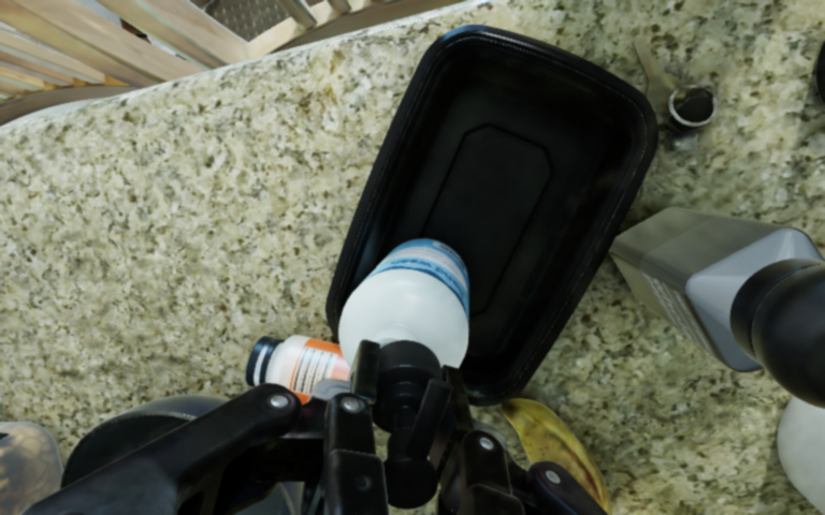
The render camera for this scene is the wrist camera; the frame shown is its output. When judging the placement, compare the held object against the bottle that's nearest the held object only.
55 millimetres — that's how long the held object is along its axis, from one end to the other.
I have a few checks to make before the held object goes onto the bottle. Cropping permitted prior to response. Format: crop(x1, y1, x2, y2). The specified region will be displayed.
crop(290, 240, 550, 500)
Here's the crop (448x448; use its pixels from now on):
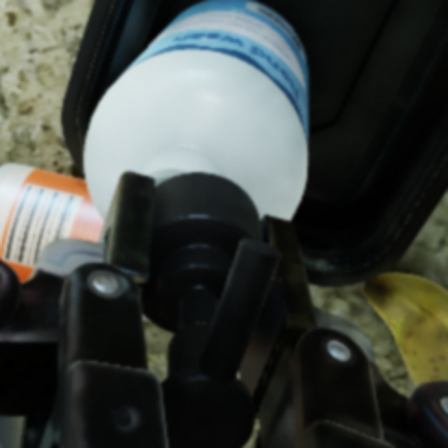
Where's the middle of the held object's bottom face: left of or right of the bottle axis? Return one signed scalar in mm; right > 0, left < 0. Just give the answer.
6.4
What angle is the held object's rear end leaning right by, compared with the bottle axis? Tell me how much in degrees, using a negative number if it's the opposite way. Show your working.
Leading end at (197, 228)
50 mm back along its center line: (201, 400)
If it were straight, that would be at (152, 372)
The difference has a component of 55.6 px right
At about 6.48 px/mm, that's 55.6 / 6.48 = 8.6 mm
Its rear end leans asin(8.6 / 50) = 10° that way, so its leading end points left
So: 10
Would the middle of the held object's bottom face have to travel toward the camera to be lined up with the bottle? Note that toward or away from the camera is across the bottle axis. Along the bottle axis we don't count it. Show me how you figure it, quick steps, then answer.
Leading end at (197, 228), bottle at (173, 214)
Gap along the axis ≈ 20.4 mm
Pushed straight on, it lands at (209, 190)
Its miss has a component of 34.4 px toward the camera
Scale that way ≈ 3.75 px/mm
Offset = 34.4 / 3.75 = 9.2 mm
So: no
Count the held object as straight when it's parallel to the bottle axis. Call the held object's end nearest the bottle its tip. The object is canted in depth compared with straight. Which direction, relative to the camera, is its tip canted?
Toward the camera
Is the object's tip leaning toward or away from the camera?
It's leaning toward the camera.
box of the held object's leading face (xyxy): [134, 171, 260, 282]
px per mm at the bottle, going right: 4.0
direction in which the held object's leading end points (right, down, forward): [-0.03, -0.28, 0.96]
